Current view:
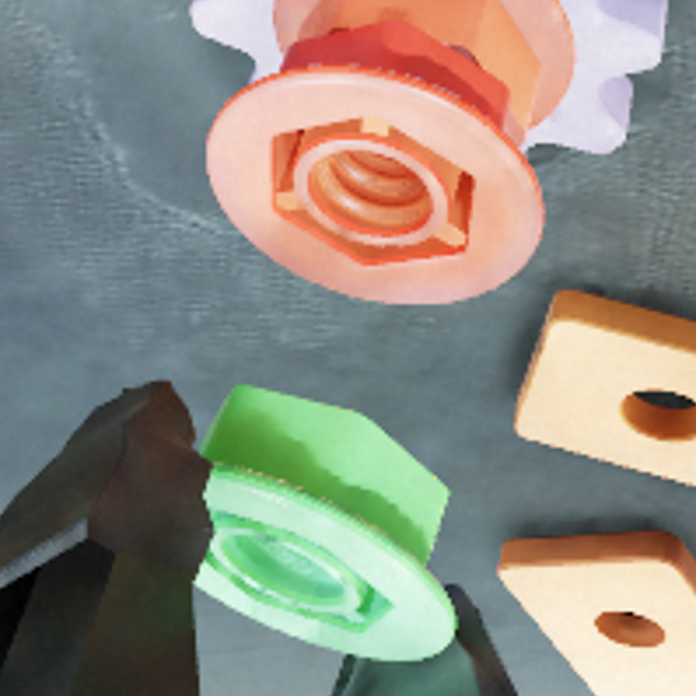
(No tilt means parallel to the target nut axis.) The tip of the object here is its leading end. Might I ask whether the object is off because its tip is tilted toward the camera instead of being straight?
Yes
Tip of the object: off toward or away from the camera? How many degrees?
Toward, 7.2°
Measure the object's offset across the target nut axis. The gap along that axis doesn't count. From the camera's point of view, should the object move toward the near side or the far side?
Toward the near side.
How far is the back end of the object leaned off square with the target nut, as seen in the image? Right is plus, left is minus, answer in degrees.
-5.6°
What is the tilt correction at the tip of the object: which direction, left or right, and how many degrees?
Left, 5.6°
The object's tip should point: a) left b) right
a
